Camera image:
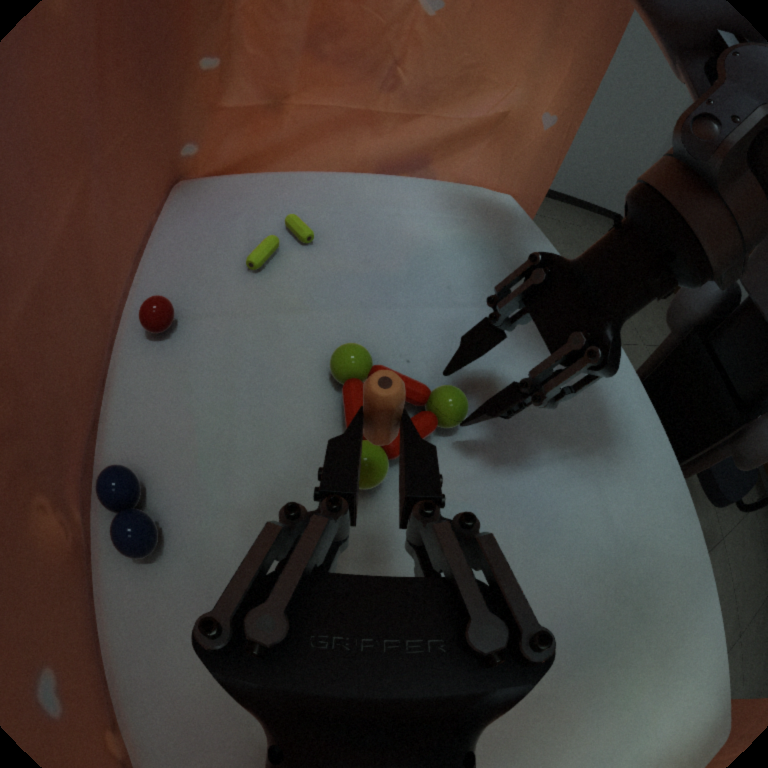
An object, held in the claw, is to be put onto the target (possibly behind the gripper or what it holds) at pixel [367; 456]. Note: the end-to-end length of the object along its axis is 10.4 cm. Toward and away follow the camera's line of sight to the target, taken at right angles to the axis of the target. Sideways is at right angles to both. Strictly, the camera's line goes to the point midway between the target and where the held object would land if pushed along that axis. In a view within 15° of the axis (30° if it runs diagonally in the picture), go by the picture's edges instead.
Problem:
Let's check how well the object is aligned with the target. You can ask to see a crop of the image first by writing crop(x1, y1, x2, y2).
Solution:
crop(320, 410, 420, 510)
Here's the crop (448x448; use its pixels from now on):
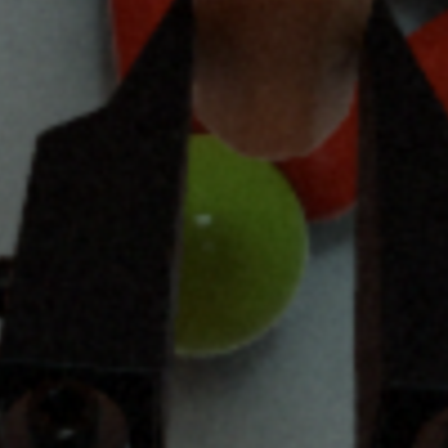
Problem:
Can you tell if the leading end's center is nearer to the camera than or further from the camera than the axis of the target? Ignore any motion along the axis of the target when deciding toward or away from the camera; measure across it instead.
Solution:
nearer
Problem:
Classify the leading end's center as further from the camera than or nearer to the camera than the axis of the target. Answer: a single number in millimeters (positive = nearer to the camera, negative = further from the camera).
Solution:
3.0
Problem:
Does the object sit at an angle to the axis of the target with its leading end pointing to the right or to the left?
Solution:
right
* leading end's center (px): (261, 189)
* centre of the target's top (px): (212, 206)
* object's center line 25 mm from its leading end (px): (268, 113)
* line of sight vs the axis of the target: 22°
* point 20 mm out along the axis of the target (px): (234, 155)
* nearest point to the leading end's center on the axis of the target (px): (235, 155)
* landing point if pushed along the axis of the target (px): (236, 238)
